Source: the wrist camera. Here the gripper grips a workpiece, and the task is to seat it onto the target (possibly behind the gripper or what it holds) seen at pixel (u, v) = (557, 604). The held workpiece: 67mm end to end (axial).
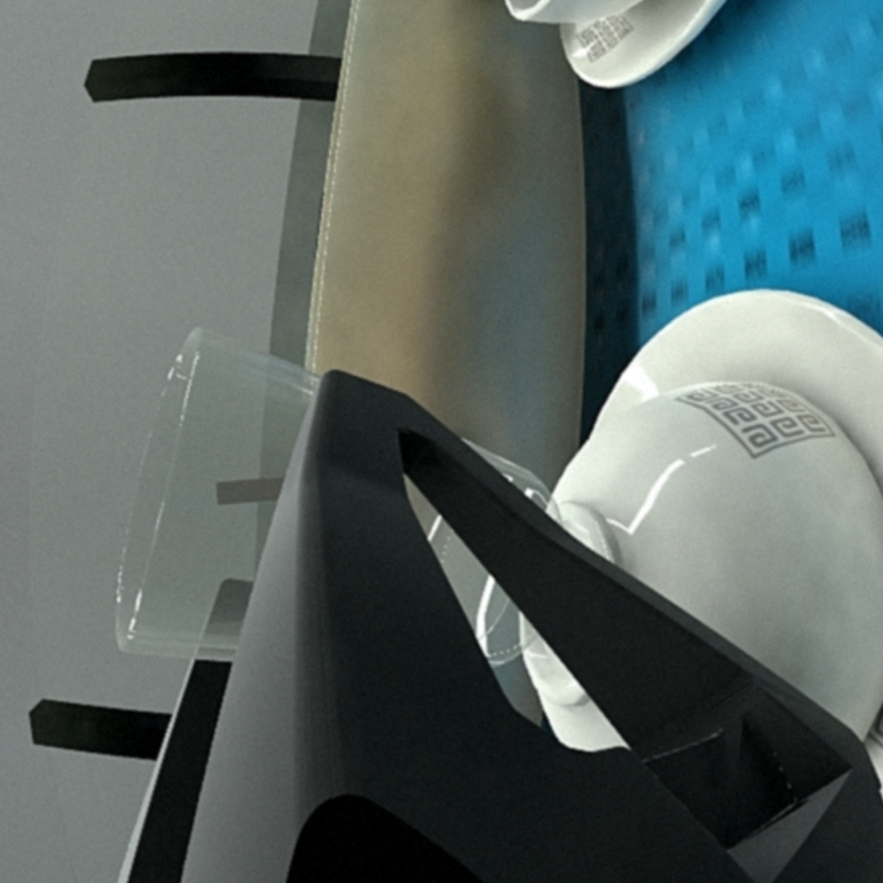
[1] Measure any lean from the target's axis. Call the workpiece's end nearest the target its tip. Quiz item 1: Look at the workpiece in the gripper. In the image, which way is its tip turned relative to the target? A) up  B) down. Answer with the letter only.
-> B
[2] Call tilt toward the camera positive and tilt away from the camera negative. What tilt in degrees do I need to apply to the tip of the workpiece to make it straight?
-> +21°
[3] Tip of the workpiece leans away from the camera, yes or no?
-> Yes
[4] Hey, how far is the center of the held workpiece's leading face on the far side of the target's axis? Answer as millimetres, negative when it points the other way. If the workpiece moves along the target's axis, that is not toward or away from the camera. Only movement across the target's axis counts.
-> -8.3
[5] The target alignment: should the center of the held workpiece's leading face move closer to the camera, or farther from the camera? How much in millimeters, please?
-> Farther, 8.3 mm
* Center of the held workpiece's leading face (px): (494, 568)
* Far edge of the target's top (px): (517, 601)
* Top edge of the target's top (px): (559, 500)
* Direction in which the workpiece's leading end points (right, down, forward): [0.86, 0.21, 0.47]
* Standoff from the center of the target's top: 18.8 mm
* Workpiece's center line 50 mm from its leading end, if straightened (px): (235, 555)
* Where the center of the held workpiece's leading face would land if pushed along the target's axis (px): (576, 571)
